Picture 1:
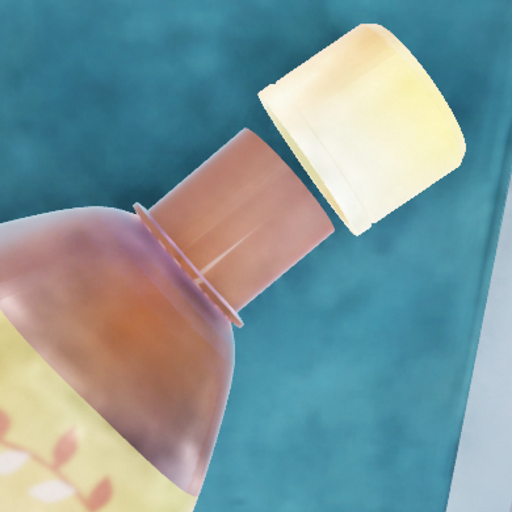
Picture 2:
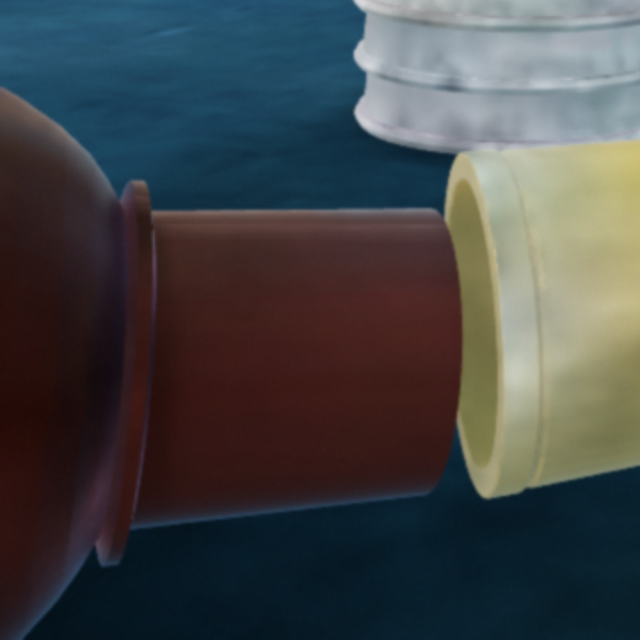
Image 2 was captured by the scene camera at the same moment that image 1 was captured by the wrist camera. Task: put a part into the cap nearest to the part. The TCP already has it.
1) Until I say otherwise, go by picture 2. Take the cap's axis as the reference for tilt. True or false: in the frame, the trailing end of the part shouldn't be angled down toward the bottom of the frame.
False
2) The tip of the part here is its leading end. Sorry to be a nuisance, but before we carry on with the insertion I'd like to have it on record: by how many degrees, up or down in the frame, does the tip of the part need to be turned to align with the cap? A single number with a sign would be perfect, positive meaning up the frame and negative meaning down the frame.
+5°
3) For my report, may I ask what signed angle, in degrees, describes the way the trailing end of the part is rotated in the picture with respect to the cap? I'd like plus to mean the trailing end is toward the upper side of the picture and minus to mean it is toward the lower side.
+5°
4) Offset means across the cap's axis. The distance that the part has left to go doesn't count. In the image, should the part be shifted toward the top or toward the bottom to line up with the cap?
Toward the top
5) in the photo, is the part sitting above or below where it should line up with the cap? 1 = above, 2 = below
2
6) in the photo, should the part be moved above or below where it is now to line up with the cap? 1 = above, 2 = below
1
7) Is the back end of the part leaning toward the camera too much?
Yes
